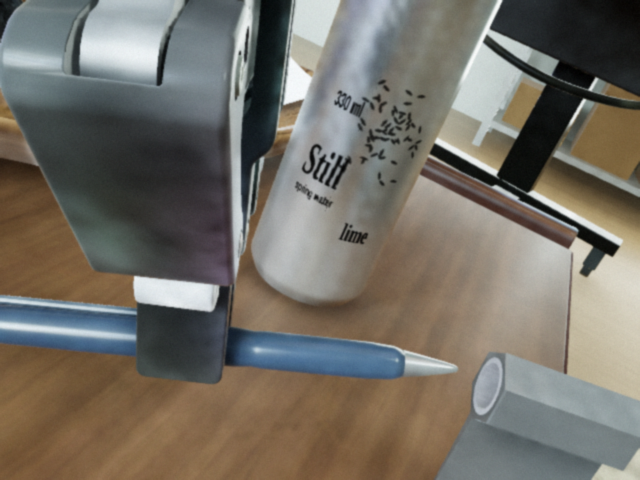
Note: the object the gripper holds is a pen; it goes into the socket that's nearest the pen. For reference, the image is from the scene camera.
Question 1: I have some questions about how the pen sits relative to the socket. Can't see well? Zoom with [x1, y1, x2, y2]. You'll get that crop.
[360, 250, 550, 440]
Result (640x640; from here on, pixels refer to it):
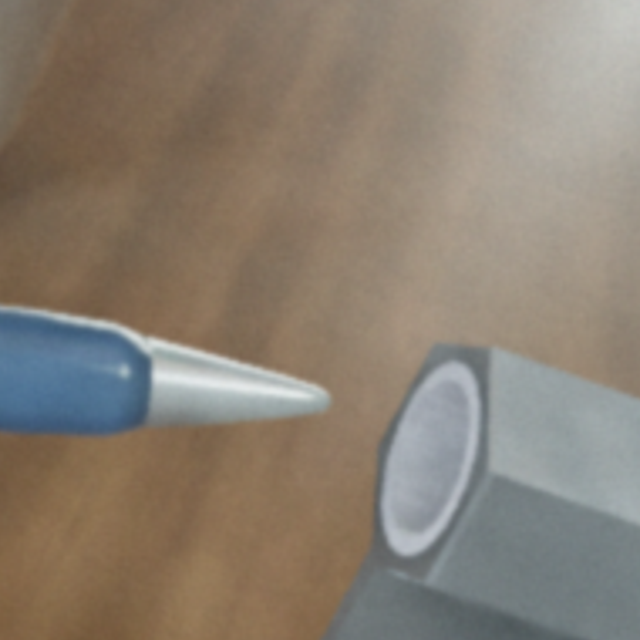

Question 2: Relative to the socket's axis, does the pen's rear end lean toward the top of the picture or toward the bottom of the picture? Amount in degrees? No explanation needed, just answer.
Down, 14°

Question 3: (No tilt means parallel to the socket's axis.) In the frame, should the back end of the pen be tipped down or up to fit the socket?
up

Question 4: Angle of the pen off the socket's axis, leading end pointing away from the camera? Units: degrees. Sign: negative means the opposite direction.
-5

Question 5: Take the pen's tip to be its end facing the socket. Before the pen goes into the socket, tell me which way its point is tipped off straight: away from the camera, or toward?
Toward
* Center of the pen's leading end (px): (330, 401)
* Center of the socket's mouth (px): (429, 457)
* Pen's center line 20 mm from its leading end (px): (80, 376)
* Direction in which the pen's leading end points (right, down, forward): [0.99, 0.11, 0.04]
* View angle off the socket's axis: 67°
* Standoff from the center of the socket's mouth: 9.3 mm
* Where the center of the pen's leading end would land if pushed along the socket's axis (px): (438, 439)
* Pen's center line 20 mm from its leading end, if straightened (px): (97, 318)
